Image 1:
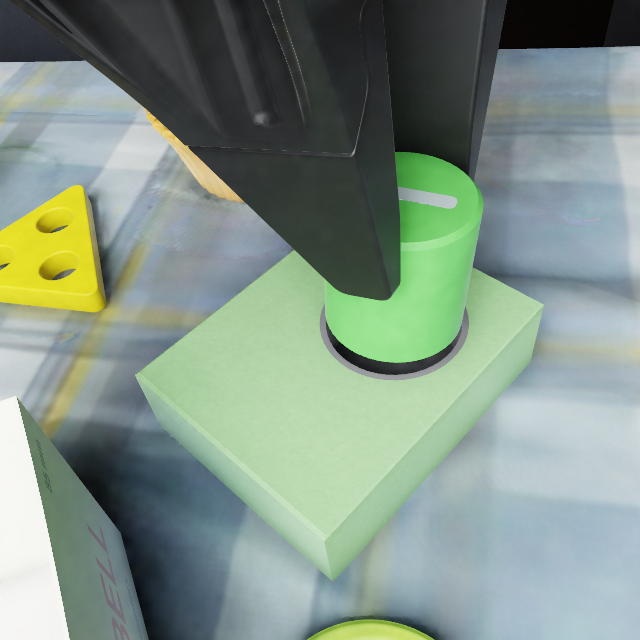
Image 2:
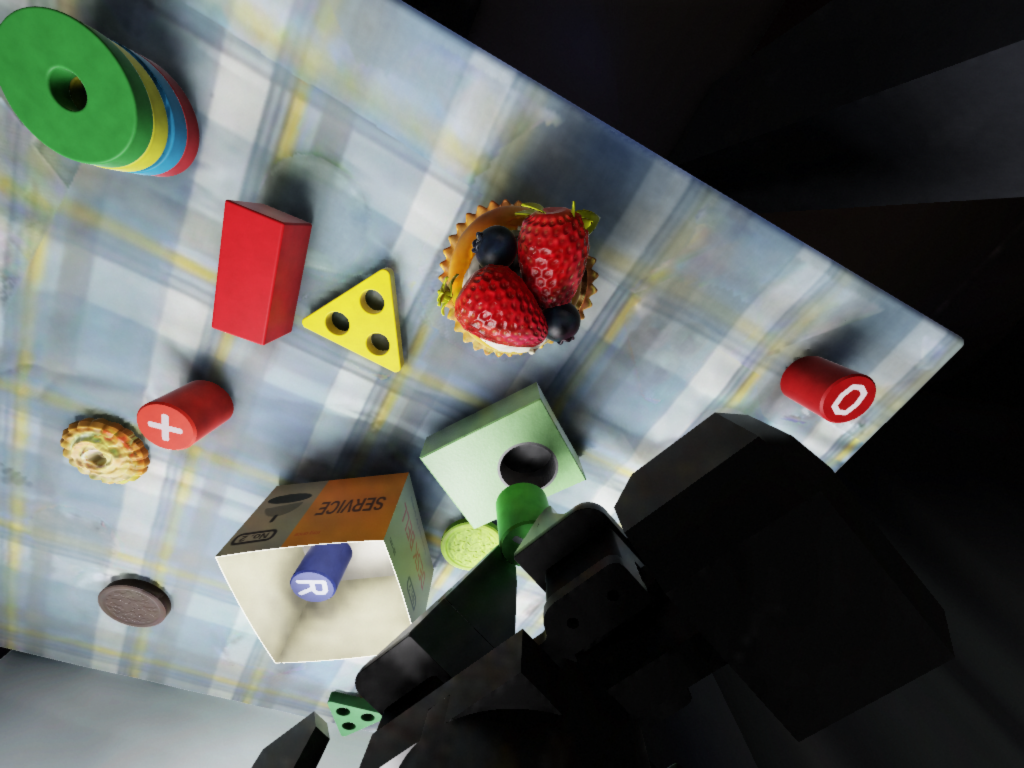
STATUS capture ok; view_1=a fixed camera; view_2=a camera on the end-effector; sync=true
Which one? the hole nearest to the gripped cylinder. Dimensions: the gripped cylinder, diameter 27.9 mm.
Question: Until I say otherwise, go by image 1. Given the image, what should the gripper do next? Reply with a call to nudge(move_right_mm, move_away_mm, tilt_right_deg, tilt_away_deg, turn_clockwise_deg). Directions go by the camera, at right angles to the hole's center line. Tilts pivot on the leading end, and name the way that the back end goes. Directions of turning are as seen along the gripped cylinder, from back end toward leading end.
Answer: nudge(0.0, 11.8, -4, -3, 0)
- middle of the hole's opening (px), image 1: (393, 319)
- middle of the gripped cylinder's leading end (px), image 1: (393, 313)
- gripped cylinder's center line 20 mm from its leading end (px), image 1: (398, 238)
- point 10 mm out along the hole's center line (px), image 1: (393, 290)
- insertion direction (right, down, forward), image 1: [0.09, 0.65, 0.76]
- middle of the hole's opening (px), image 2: (527, 468)
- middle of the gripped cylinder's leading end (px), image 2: (521, 503)
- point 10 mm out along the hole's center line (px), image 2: (529, 479)
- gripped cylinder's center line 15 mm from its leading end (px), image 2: (525, 522)
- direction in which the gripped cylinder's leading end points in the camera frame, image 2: [-0.10, -0.37, 0.93]
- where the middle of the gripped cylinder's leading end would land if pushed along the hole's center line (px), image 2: (519, 484)
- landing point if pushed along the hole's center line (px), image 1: (393, 359)

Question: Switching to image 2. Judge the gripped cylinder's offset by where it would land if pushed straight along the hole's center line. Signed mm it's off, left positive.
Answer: 5 mm

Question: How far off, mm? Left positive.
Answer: 5 mm
